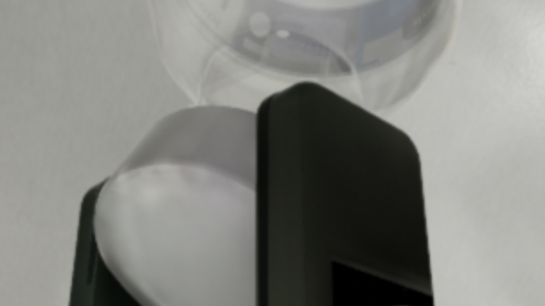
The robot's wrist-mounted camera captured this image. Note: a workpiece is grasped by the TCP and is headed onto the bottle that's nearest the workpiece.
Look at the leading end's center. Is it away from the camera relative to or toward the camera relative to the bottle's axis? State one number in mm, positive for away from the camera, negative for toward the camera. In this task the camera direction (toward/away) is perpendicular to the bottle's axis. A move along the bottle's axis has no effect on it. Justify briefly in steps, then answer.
Leading end at (242, 198), bottle at (271, 136)
Gap along the axis ≈ 15.9 mm
Pushed straight on, it lands at (260, 124)
Its miss has a component of 8.8 px toward the camera
Scale that way ≈ 5.63 px/mm
Offset = 8.8 / 5.63 = 1.6 mm
=> -1.6
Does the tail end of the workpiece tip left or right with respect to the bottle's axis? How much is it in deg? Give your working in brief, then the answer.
Leading end at (242, 198)
10 mm back along its center line: (211, 253)
If it were straight, that would be at (229, 254)
The difference has a component of 18.1 px left
At about 8.57 px/mm, that's 18.1 / 8.57 = 2.1 mm
Its tail end leans asin(2.1 / 10) = 12° that way, so its leading end points right
=> Left, 12°
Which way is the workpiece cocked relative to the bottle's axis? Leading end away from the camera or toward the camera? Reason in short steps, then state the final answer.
If it were straight, the workpiece would be seen about 42° from end-on
It's seen about 47° from end-on
Its tail end leans 47 - 42 = 5° away from the camera, so its leading end points toward the camera
=> Toward
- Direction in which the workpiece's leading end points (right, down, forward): [0.32, -0.53, 0.79]
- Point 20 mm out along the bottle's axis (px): (251, 232)
